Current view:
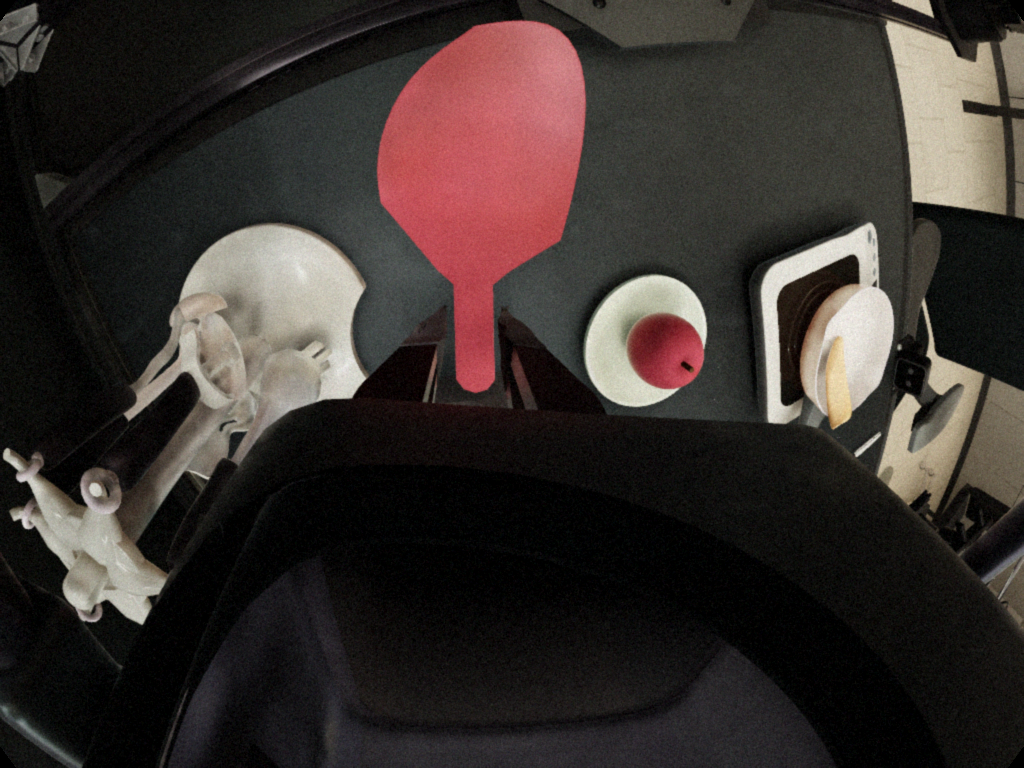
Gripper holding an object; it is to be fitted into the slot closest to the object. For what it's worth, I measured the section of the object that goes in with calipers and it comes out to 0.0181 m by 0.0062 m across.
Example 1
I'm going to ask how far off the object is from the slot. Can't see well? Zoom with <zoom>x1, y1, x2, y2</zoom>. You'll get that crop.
<zoom>360, 250, 570, 460</zoom>
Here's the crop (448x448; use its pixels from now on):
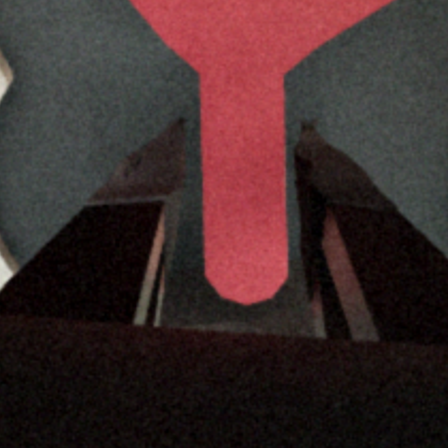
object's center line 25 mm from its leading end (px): [248, 223]
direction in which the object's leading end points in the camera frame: [-0.10, 0.57, 0.82]
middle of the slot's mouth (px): [211, 343]

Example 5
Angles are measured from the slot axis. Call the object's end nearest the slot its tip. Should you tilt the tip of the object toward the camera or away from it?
toward

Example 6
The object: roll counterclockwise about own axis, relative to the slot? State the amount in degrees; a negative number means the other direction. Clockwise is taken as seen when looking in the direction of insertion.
-9.1

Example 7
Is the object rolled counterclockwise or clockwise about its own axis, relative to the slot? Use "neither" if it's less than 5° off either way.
clockwise

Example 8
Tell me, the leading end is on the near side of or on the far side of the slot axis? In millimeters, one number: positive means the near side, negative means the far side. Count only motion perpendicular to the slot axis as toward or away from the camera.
-6.0
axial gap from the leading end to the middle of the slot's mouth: 11.1 mm
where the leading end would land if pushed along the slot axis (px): [243, 322]
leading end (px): [244, 293]

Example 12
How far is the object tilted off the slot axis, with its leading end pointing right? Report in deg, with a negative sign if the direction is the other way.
-0.9
